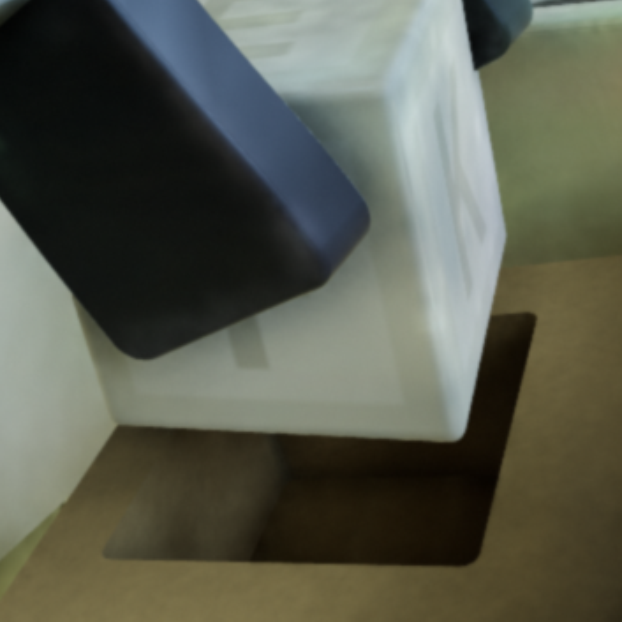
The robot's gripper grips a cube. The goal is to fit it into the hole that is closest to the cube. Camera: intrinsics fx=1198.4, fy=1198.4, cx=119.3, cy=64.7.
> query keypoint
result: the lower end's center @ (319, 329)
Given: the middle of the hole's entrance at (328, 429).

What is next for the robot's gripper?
Tilt the cube's top 6.4° left and 4.9° farther from the camera, pivoting on its lower end. Roll it 2.3° clockwise, as seen from its top. Shift the cube 2.4 mm left and 5.9 mm closer to the camera. Then slide it straight in.
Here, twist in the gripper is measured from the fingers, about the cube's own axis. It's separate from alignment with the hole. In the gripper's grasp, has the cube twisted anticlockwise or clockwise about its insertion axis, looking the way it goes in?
Anticlockwise
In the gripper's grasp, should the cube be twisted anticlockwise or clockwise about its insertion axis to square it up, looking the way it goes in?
Clockwise
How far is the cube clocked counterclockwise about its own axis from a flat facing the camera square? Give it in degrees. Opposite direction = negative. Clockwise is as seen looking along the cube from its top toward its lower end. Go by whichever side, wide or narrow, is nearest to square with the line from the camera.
-21.5
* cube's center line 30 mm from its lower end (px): (246, 22)
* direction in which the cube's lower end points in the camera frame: [0.25, 0.91, 0.32]
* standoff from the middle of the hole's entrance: 6.1 mm
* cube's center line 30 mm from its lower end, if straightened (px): (204, 26)
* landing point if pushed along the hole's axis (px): (340, 385)
